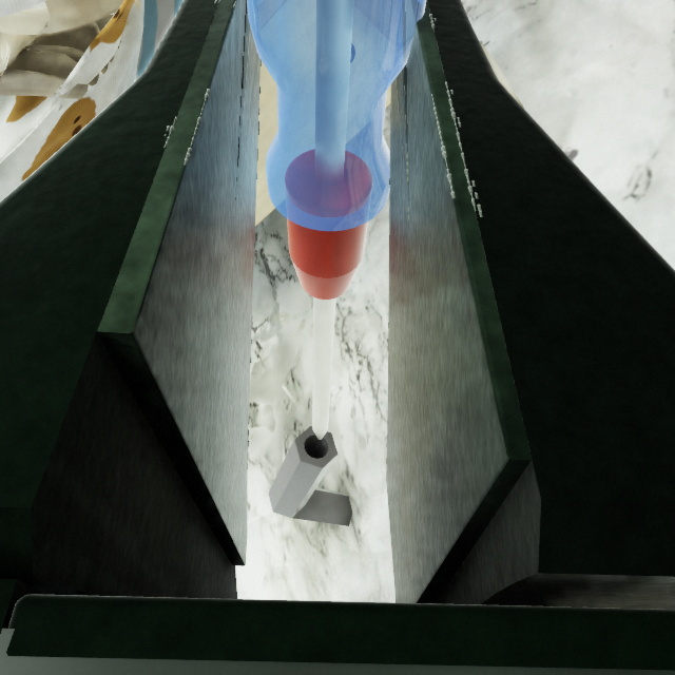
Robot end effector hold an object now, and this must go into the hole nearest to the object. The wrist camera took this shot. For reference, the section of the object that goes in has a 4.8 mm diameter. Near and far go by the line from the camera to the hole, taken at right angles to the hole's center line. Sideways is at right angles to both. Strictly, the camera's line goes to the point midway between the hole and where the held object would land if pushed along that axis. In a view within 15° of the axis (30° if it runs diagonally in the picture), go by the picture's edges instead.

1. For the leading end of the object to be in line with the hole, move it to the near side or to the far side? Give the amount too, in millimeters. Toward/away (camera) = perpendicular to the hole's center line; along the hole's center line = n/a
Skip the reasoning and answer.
far side, 0.5 mm
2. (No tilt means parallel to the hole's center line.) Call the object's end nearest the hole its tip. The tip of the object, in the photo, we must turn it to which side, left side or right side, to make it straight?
left
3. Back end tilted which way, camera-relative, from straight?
Toward the camera.
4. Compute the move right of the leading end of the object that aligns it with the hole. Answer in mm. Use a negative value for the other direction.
+0.4
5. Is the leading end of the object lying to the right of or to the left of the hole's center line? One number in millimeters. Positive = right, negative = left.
-0.4
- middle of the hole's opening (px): (316, 446)
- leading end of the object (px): (319, 437)
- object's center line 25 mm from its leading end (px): (321, 403)
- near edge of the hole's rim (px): (310, 456)
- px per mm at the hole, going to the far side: 2.8
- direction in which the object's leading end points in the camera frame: [-0.04, 0.52, 0.85]
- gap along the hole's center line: 7.3 mm
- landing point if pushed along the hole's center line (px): (314, 447)
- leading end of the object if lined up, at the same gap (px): (321, 437)
